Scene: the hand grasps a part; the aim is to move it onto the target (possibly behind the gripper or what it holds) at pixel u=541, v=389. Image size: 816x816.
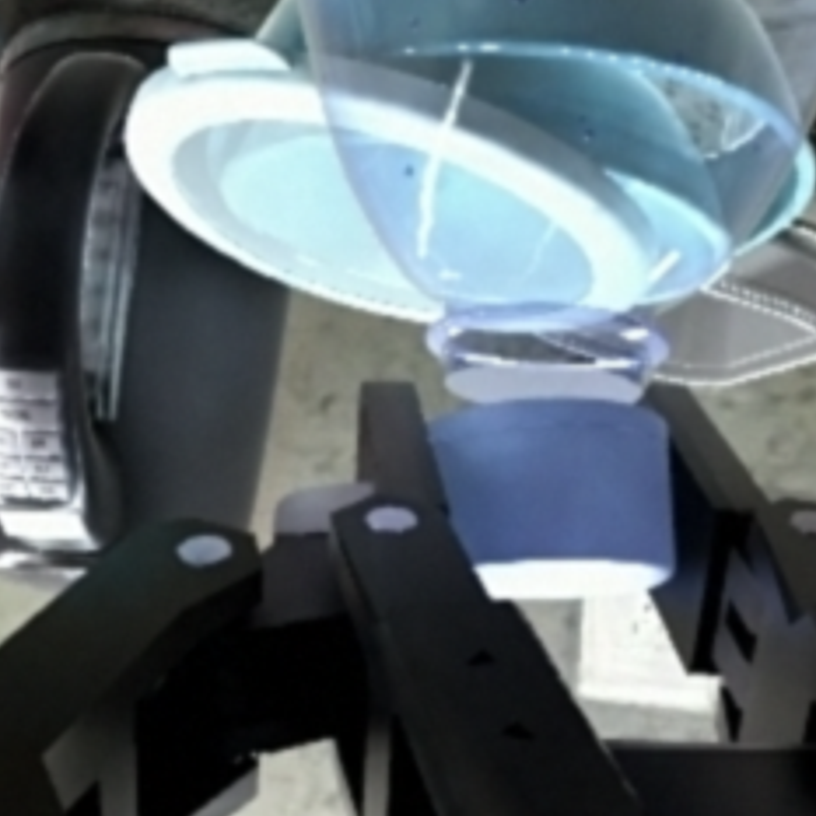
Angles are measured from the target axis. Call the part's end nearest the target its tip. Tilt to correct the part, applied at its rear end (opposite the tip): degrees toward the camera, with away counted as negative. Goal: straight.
-3°
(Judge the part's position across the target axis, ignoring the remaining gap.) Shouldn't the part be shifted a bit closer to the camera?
No
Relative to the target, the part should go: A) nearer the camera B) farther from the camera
B
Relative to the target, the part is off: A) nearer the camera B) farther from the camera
A
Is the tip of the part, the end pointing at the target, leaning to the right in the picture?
No
